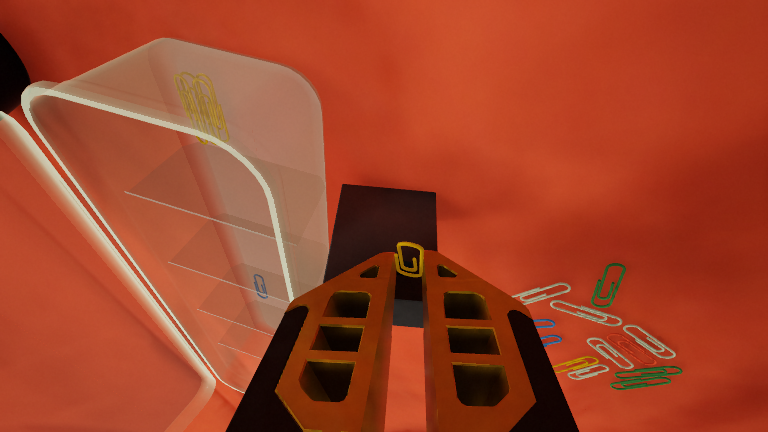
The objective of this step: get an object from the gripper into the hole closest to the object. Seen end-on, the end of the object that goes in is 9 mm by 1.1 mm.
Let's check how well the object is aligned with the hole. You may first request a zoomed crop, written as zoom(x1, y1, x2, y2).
zoom(340, 200, 480, 340)
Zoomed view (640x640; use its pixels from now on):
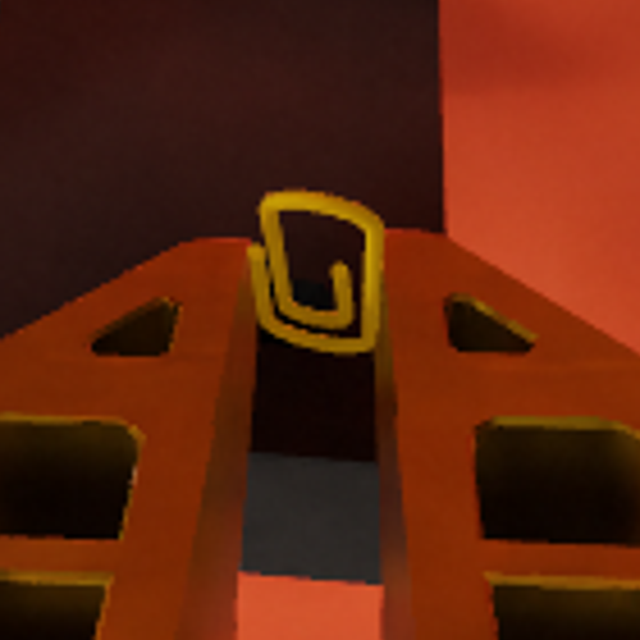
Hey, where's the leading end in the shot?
(318,344)
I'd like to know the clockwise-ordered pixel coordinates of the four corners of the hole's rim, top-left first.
(159,267), (332,283), (331,350), (152,333)
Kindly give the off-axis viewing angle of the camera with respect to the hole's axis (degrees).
34
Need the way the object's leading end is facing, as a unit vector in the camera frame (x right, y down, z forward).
[0.08, 0.39, 0.92]
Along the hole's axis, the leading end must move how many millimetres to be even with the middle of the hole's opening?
6 mm
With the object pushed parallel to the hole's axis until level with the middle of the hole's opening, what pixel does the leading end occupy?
(310,382)
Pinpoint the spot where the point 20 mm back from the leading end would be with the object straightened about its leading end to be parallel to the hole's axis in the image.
(351,186)
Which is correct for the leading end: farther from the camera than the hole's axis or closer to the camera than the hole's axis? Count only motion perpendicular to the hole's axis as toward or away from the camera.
closer
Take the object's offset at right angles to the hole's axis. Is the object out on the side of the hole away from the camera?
No
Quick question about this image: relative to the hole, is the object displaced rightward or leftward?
It's displaced rightward.
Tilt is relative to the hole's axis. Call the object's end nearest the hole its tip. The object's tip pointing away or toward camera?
away
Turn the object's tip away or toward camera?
toward
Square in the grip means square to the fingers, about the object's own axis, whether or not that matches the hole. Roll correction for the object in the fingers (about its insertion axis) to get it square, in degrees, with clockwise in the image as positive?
-10°
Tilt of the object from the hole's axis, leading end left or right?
right
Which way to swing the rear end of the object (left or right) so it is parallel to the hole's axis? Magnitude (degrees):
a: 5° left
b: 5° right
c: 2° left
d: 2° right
b
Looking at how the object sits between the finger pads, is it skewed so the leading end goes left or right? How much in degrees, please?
1° right
